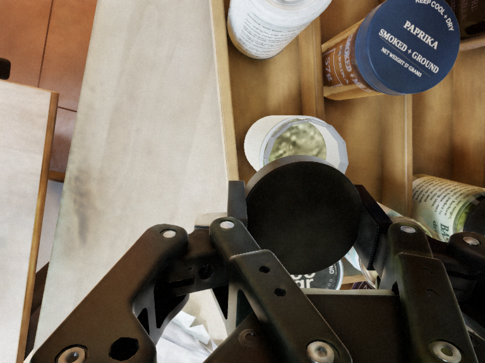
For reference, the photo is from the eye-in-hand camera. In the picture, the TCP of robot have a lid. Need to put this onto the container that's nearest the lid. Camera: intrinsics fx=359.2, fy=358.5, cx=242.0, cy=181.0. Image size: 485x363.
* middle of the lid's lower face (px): [296, 210]
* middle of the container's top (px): [307, 161]
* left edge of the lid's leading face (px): [238, 211]
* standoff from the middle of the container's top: 33.8 mm
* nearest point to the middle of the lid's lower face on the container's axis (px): [327, 170]
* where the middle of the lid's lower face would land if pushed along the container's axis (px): [281, 194]
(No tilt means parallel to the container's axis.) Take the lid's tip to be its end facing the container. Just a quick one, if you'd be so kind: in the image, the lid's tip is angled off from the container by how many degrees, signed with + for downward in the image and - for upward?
-6°
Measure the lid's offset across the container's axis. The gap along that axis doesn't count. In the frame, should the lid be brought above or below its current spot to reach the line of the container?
Above
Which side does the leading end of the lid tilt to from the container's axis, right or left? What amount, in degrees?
right, 2 degrees
